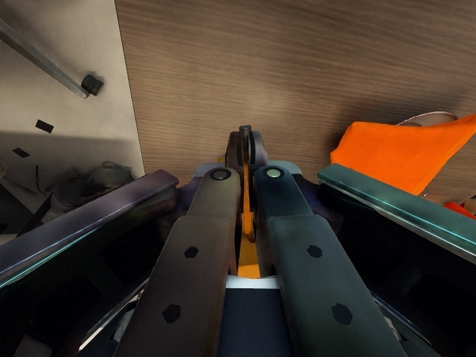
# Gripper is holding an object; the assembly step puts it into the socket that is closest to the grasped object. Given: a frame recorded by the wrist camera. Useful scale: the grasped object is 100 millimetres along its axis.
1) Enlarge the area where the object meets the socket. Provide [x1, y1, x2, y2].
[190, 180, 290, 280]
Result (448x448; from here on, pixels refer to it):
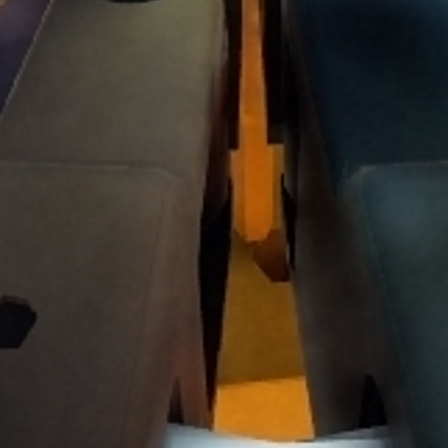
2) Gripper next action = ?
Tilt the object's back end 4.5° to the right and 2.6° away from the viewer, pivoting on its leading end. Shift the object 6.4 mm to the right. Then guide it straight in.
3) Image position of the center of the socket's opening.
(282, 254)
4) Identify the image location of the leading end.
(253, 228)
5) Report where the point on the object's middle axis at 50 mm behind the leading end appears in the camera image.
(251, 59)
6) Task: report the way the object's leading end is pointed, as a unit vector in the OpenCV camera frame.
[0.04, 0.71, 0.70]
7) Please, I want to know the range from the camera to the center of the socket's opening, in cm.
17.5 cm
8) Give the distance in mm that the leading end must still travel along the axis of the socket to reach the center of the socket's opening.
6.7 mm
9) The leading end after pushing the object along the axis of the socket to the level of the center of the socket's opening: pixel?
(250, 246)
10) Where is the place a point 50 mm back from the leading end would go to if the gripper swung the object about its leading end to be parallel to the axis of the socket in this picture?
(279, 52)
